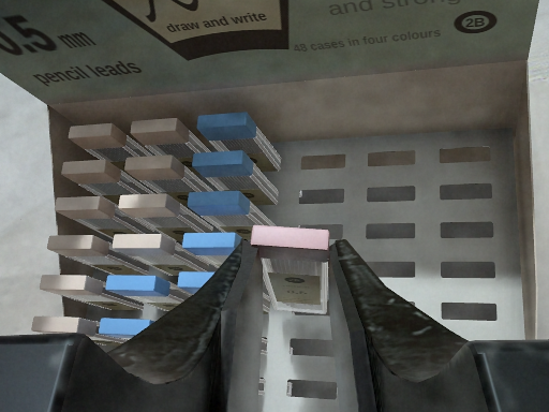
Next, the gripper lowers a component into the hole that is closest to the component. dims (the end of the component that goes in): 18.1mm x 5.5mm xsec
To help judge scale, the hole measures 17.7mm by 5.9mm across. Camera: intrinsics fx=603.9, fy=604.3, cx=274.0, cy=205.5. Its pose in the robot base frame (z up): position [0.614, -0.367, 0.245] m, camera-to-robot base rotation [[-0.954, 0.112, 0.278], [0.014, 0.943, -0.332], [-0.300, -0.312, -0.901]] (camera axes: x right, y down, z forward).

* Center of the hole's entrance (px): (315, 307)
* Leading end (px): (300, 304)
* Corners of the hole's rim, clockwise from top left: (292, 298), (340, 299), (339, 316), (291, 315)
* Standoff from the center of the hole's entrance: 9.4 mm
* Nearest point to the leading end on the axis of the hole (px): (309, 303)
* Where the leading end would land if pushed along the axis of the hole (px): (307, 309)

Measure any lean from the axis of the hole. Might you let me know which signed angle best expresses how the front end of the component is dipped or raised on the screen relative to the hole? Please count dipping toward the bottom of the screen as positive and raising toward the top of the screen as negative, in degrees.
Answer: +2°

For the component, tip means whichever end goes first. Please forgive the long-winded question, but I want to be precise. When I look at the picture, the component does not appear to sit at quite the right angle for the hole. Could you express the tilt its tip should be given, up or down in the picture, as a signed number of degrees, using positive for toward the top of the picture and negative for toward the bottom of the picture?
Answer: +2°

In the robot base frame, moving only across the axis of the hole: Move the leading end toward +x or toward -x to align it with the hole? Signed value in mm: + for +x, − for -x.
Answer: -3.1

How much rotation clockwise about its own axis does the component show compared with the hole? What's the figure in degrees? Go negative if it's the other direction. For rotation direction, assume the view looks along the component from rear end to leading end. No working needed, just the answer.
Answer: +1

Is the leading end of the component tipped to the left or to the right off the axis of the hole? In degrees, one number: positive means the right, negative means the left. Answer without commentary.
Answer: -13

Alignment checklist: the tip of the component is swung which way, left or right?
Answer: left

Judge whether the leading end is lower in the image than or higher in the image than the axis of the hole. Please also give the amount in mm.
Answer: 0.5 mm lower

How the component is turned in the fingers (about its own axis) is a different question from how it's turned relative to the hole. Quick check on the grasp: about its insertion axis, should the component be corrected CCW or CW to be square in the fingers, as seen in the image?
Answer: CCW

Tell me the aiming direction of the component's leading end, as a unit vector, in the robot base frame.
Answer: [0.23, 0.04, -0.97]

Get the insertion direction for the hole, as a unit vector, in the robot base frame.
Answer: [0.00, 0.00, -1.00]

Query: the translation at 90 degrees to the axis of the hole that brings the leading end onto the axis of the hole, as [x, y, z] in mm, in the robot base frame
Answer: [-3.1, -0.4, 0.0]
